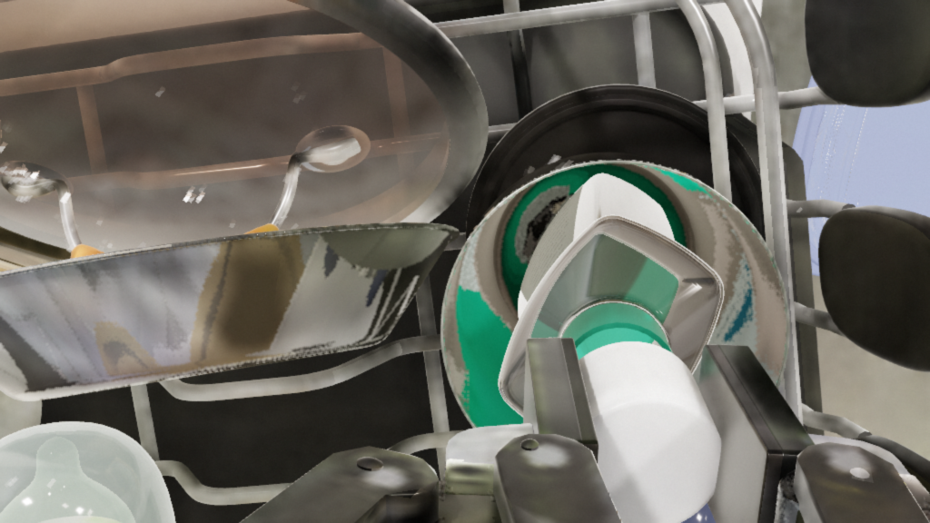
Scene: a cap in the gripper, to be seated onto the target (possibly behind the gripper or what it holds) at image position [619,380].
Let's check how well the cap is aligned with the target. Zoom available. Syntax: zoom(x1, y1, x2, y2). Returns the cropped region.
zoom(470, 233, 760, 523)
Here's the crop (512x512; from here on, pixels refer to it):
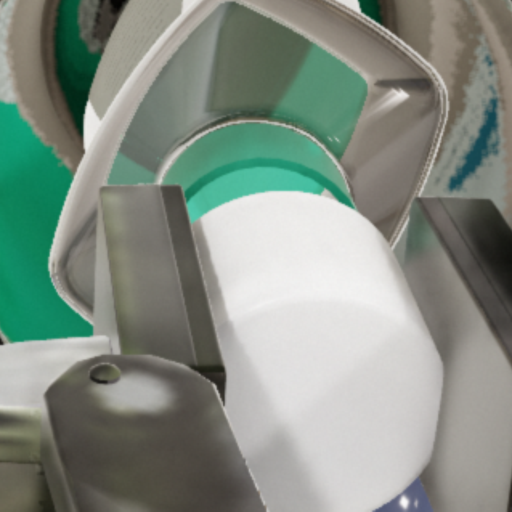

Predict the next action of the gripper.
Tilt the cap's tail end 3° left and 13° closer to the camera, pivoting on its leading end. Shift the cap 1.6 mm closer to the camera. Then push it straight on.
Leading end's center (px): (275, 305)
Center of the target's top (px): (262, 260)
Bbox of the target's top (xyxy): [156, 158, 369, 361]
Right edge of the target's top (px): (368, 240)
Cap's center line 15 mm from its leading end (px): (304, 395)
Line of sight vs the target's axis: 17°
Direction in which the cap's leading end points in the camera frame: [-0.02, -0.38, 0.93]
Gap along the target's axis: 9.1 mm
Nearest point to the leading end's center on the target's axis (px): (268, 289)
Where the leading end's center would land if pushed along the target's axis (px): (268, 276)
